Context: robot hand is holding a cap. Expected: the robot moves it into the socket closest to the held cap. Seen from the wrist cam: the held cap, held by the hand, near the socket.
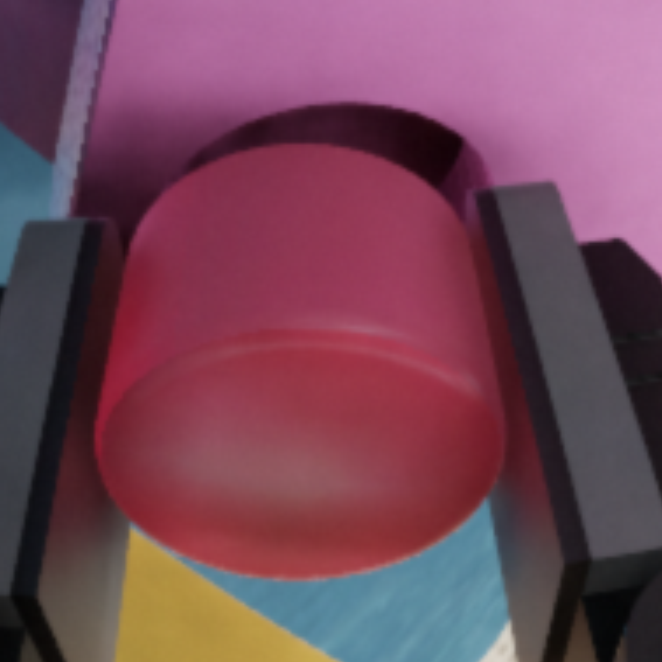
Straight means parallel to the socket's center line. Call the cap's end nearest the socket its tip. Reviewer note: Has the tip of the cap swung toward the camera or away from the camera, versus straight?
The tip has swung 9° away from the camera.

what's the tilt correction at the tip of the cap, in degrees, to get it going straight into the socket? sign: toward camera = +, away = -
+9°

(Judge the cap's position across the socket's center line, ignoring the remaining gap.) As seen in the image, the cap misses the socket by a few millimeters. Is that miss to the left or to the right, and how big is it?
To the left, 2.9 mm

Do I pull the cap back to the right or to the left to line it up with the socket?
right

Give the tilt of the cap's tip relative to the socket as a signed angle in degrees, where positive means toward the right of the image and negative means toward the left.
+4°

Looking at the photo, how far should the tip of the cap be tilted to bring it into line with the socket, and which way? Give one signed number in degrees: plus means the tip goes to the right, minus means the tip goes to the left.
-4°
